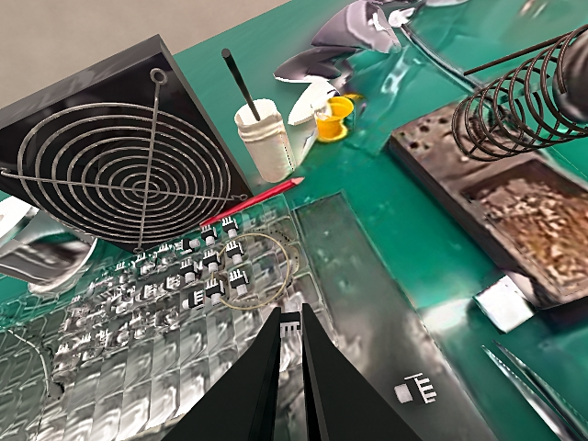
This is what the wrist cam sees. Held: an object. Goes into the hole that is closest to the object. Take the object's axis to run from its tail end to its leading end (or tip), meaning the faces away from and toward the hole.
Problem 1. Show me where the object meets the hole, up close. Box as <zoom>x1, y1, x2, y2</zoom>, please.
<zoom>260, 280, 370, 390</zoom>
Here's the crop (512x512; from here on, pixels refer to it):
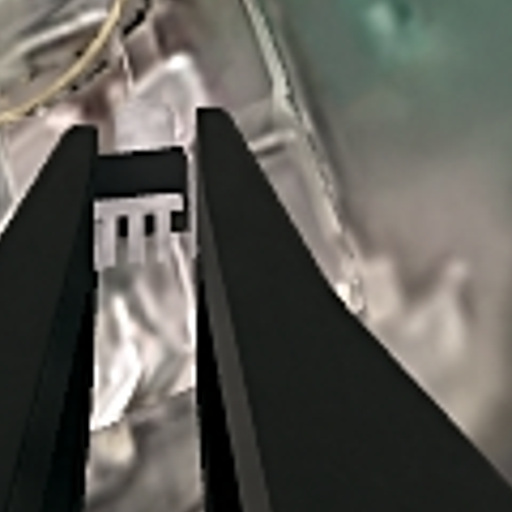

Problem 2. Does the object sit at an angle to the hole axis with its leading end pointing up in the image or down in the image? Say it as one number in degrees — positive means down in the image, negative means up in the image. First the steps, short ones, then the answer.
Leading end at [156, 211]
10 mm back along its center line: [134, 172]
If it were straight, that would be at [130, 196]
The difference has a component of 24.4 px up in the image
At about 11.12 px/mm, that's 24.4 / 11.12 = 2.2 mm
Its tail end leans asin(2.2 / 10) = 13° that way, so its leading end points down in the image
So: 13

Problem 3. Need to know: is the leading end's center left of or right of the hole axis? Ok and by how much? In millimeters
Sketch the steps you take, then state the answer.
Leading end at [156, 211], hole at [255, 230]
Gap along the axis ≈ 25.3 mm
Pushed straight in, it lands at [205, 240]
Its miss has a component of 50.1 px left
Scale that way ≈ 7.91 px/mm
Offset = 50.1 / 7.91 = 6.3 mm
So: 6.3 mm left

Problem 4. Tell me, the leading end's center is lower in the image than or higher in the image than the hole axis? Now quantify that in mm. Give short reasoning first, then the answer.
Leading end at [156, 211], hole at [255, 230]
Gap along the axis ≈ 25.3 mm
Pushed straight in, it lands at [205, 240]
Its miss has a component of 8.6 px down in the image
Scale that way ≈ 8.96 px/mm
Offset = 8.6 / 8.96 = 1.0 mm
So: 1.0 mm lower

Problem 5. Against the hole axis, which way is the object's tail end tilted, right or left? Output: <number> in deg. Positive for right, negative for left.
1
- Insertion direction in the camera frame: [0.24, 0.52, 0.82]
